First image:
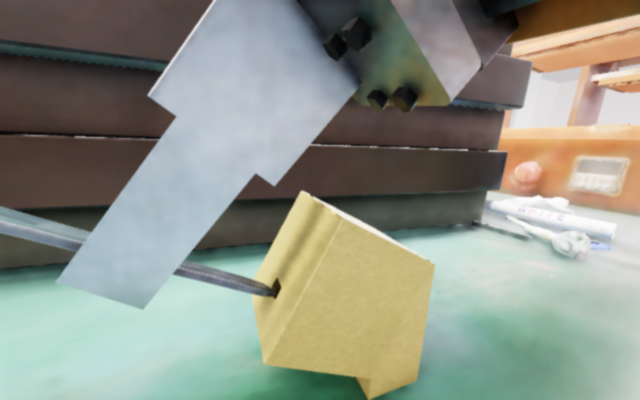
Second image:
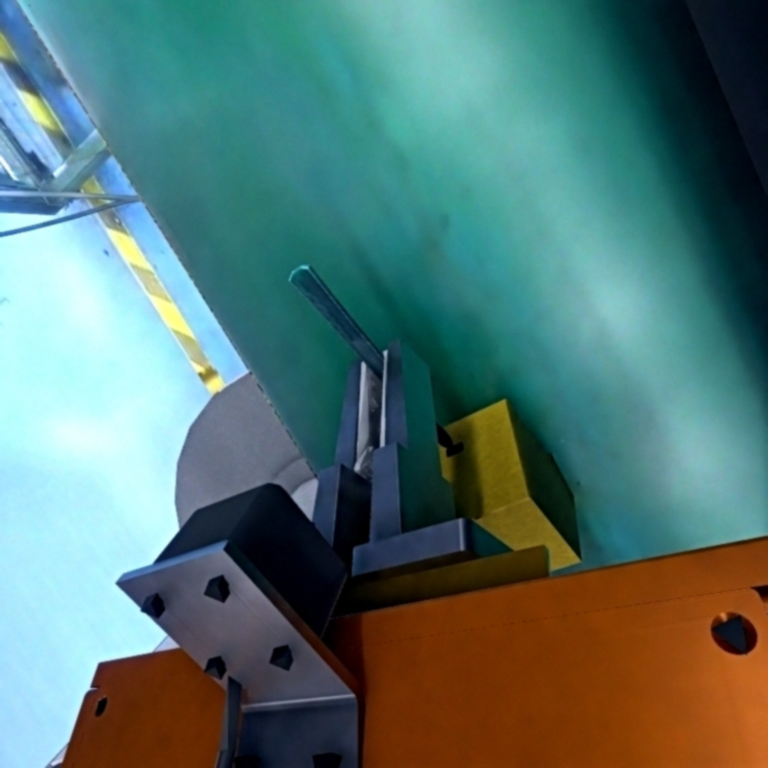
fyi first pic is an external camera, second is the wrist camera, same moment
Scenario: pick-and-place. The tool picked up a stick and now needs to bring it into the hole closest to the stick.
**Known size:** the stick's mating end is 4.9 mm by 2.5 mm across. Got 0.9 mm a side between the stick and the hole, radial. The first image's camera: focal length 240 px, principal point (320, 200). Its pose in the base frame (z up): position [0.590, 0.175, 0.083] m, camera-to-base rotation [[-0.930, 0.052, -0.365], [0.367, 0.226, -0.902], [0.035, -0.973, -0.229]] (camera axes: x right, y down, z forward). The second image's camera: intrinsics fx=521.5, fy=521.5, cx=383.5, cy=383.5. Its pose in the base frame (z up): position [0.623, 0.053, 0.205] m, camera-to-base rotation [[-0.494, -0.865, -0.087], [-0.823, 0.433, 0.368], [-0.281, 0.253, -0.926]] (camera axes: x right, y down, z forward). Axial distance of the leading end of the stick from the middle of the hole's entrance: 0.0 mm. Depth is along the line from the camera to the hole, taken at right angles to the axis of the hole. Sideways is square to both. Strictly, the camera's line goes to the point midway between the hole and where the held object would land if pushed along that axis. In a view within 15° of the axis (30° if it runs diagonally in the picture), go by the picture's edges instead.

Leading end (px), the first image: (274, 293)
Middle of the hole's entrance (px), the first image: (276, 288)
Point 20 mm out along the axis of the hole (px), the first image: (211, 269)
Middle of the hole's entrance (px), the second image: (454, 449)
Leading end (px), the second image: (451, 448)
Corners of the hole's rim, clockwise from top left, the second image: (445, 448), (462, 441), (464, 450), (446, 458)
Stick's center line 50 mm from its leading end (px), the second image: (366, 349)
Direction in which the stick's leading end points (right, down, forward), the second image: [0.57, 0.65, 0.51]
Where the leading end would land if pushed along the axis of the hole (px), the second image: (451, 448)
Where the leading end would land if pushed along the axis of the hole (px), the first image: (274, 293)
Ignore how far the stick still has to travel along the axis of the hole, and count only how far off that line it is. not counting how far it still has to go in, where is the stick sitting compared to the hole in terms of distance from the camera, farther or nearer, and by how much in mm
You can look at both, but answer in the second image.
farther, 2 mm
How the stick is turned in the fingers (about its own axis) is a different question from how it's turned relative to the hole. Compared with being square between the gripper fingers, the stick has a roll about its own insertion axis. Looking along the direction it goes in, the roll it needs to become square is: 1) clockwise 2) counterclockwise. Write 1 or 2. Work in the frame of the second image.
1
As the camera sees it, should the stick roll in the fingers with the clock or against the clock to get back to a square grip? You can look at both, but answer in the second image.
with the clock
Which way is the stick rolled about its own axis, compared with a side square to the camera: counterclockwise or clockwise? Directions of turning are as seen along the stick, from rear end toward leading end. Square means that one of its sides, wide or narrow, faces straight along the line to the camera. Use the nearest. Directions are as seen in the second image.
Clockwise
